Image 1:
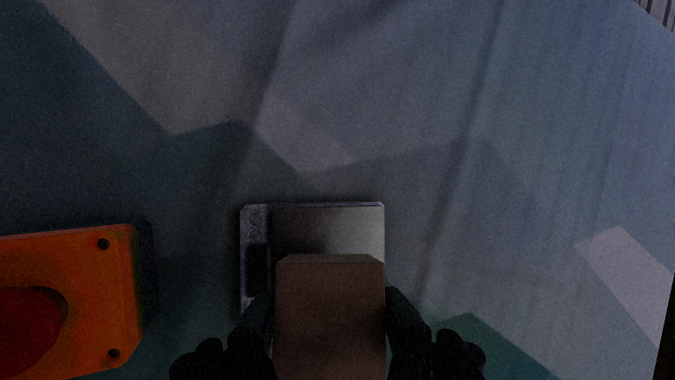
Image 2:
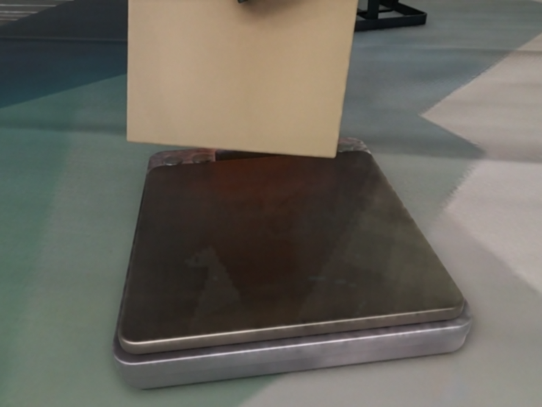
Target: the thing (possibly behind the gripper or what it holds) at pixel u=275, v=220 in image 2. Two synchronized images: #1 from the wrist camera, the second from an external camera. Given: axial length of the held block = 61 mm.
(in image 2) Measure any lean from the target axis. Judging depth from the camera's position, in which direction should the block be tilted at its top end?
Toward the camera's position
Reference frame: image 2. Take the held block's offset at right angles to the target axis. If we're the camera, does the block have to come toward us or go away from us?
toward us
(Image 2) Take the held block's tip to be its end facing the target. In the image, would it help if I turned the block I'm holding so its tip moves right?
Yes
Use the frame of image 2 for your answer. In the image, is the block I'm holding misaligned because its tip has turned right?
No
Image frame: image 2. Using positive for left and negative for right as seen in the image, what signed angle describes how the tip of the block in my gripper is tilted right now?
8°
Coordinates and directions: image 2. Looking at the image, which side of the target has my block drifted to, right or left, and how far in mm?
Left, 13.7 mm
